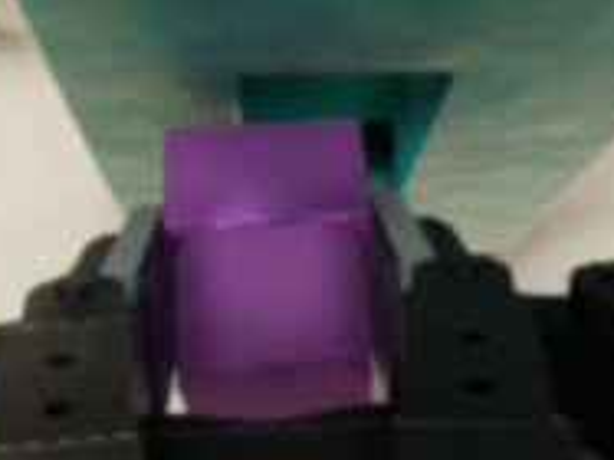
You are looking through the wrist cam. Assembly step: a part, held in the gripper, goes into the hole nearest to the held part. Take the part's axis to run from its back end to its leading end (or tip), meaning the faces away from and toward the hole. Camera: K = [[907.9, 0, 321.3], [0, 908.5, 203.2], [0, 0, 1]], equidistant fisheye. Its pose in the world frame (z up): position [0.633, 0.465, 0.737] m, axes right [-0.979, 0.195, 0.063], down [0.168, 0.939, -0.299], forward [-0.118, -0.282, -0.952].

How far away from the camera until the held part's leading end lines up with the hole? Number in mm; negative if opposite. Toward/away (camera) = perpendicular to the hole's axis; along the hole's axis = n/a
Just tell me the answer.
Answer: +2.7

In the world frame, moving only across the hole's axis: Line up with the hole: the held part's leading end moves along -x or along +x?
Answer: -x

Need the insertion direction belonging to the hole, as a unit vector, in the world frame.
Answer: [-0.16, -0.99, 0.00]

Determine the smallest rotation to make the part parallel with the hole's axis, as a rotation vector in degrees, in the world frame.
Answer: [-14, 2, -1]

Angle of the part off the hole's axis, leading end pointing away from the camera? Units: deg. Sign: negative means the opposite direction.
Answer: +14

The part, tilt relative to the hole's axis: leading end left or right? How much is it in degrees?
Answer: left, 2°

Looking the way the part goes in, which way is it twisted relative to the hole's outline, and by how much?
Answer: Counterclockwise, 2°

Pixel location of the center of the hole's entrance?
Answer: (330, 149)

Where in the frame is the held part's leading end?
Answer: (268, 225)

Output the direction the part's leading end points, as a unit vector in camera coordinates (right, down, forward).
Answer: [-0.07, -0.85, 0.52]

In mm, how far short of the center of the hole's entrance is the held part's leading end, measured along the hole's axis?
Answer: 15.4 mm

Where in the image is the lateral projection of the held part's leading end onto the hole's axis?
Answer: (334, 226)

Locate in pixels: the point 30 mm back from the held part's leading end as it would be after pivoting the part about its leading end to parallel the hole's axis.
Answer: (273, 388)

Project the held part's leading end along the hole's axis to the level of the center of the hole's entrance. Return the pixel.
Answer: (266, 146)
